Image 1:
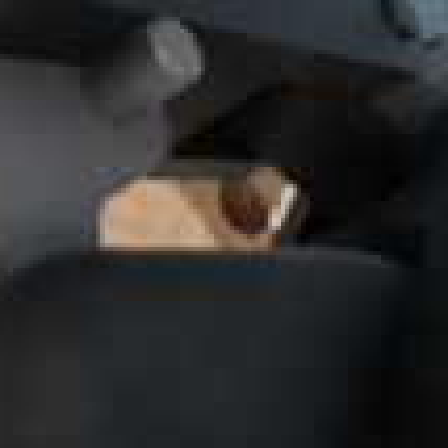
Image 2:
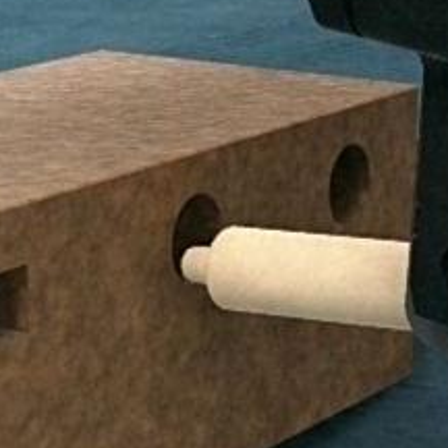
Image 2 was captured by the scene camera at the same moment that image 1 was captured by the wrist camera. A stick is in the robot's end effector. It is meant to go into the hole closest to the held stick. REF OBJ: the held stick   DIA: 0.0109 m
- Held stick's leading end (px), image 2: (188, 263)
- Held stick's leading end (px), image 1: (277, 223)
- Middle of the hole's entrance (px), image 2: (197, 238)
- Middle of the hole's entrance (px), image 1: (243, 206)
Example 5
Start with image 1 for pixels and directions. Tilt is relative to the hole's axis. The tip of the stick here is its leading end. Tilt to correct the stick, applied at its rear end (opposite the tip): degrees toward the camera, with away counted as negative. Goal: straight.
-3°
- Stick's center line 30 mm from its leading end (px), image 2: (382, 283)
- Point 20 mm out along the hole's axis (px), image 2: (323, 258)
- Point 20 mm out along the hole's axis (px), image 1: (320, 164)
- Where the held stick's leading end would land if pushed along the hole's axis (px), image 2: (171, 260)
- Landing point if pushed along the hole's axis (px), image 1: (267, 228)
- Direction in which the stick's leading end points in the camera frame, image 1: [-0.63, 0.35, 0.69]
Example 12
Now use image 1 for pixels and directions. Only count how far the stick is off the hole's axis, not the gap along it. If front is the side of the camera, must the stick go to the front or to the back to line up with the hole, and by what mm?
To the front, 3 mm.
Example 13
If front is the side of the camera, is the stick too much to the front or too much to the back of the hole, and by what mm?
Too much to the back, 3 mm.
